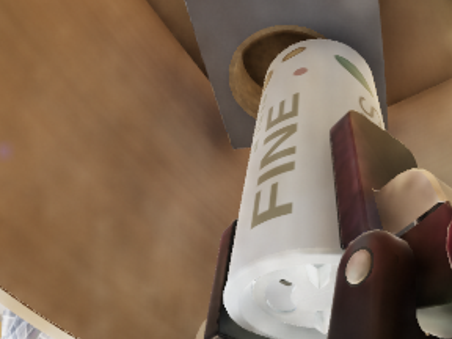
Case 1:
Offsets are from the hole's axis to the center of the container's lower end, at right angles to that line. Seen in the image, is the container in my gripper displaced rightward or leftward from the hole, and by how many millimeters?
Rightward, 12 mm
